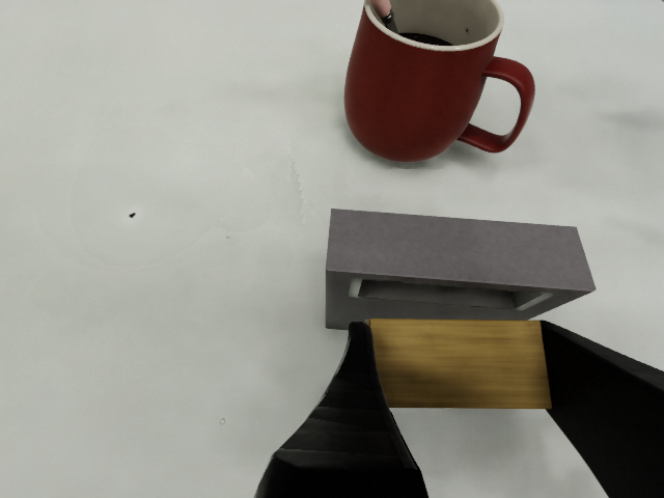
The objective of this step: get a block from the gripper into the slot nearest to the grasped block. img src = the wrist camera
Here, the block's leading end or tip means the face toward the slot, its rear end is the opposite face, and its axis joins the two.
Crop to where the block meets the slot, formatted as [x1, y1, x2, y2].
[310, 168, 640, 498]
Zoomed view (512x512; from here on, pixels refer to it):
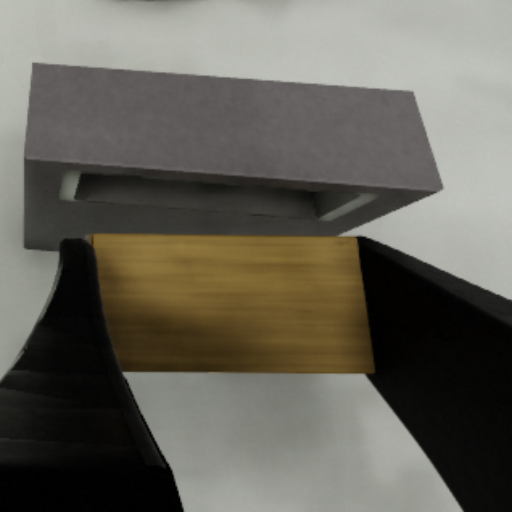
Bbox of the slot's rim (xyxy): [73, 172, 362, 218]
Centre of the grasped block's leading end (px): (213, 235)
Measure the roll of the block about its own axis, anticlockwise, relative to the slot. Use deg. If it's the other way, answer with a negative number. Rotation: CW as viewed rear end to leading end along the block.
0.0
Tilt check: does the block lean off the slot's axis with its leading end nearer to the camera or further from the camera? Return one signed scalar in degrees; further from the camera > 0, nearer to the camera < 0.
-14.2
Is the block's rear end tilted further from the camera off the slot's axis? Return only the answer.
Yes
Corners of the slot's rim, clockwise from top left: (81, 172), (362, 195), (317, 218), (73, 199)
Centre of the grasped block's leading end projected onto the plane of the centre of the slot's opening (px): (209, 199)
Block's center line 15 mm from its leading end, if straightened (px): (219, 303)
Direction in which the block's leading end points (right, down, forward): [0.01, -0.97, 0.23]
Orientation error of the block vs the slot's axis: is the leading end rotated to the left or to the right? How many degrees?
0.9 degrees right
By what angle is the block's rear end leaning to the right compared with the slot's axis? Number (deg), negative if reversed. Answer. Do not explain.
-0.9
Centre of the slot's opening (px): (207, 197)
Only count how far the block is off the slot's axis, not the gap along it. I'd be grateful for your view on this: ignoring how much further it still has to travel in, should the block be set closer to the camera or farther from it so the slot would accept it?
closer
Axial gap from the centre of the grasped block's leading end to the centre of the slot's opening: 8.5 mm
